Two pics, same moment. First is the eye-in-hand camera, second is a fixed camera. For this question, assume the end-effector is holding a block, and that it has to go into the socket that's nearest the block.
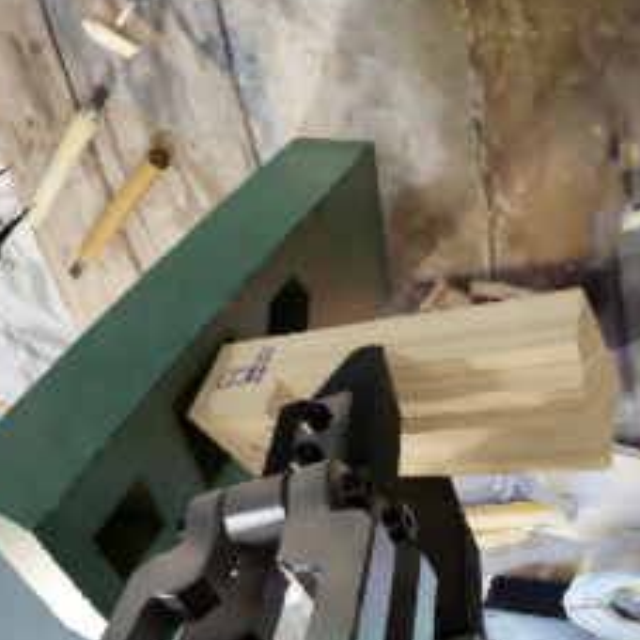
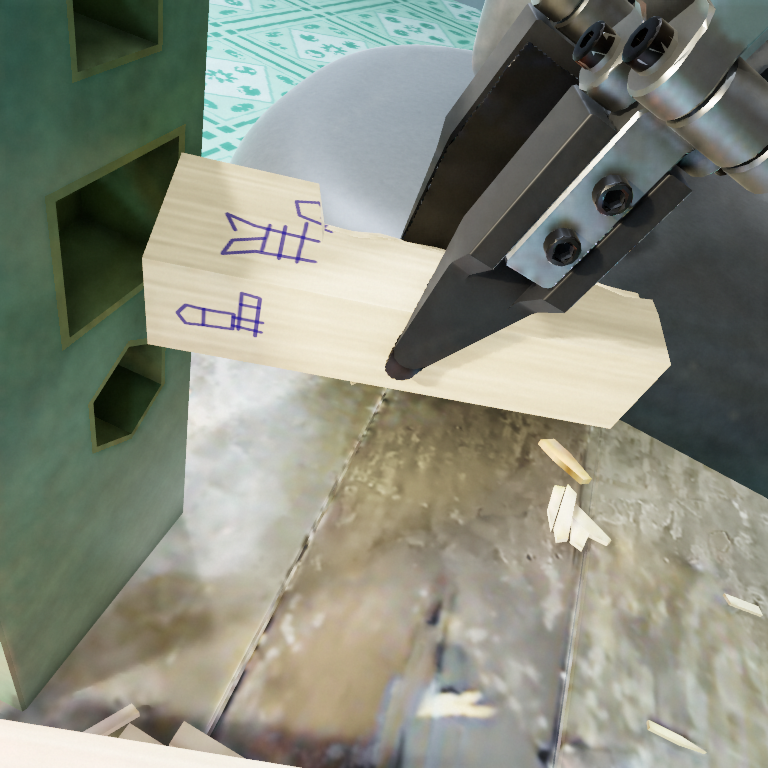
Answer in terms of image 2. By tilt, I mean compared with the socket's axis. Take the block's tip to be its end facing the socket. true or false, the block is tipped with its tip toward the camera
true
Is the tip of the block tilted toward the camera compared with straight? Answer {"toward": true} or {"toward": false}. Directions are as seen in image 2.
{"toward": true}
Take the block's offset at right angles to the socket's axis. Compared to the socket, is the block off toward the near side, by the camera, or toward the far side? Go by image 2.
Toward the far side, 2.5 mm.
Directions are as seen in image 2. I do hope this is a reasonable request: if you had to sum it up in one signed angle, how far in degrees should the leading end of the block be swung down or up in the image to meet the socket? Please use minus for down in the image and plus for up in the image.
+12°
